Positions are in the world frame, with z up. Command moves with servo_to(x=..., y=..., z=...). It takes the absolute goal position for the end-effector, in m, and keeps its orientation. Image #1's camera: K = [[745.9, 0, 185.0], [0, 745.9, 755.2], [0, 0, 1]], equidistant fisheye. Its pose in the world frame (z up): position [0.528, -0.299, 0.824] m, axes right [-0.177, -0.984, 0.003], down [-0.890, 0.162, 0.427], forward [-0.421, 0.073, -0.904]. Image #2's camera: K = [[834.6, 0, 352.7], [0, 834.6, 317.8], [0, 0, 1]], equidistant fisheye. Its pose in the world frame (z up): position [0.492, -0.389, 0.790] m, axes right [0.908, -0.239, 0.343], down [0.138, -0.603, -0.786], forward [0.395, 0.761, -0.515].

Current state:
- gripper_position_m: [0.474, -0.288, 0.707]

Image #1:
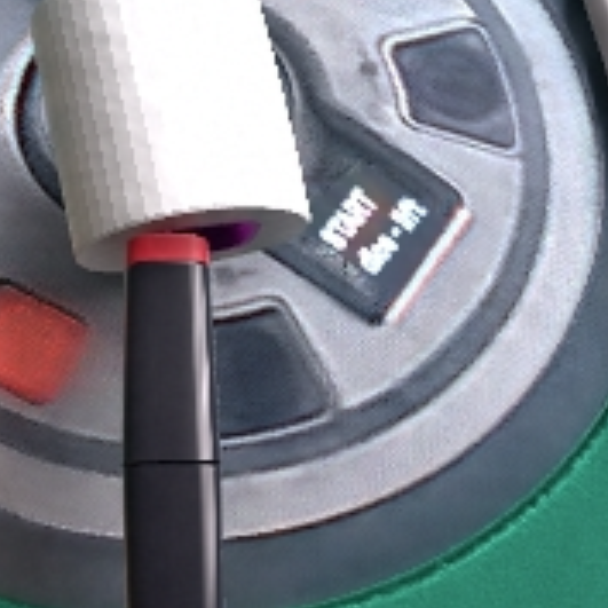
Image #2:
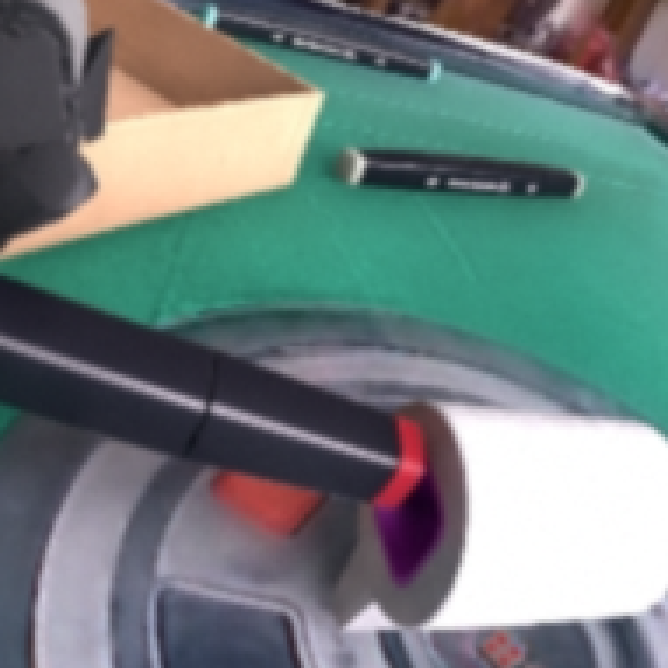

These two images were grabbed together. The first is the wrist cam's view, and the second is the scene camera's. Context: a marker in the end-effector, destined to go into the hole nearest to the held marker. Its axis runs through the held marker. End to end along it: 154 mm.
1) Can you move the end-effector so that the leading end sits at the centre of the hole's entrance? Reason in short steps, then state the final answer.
Now at [0.474, -0.288, 0.707]
Move by [0.001, -0.005, -0.007]
x: 0.474 + 0.001 = 0.475
y: -0.288 - 0.005 = -0.293
z: 0.707 - 0.007 = 0.700
Final answer: servo_to(x=0.475, y=-0.293, z=0.700)
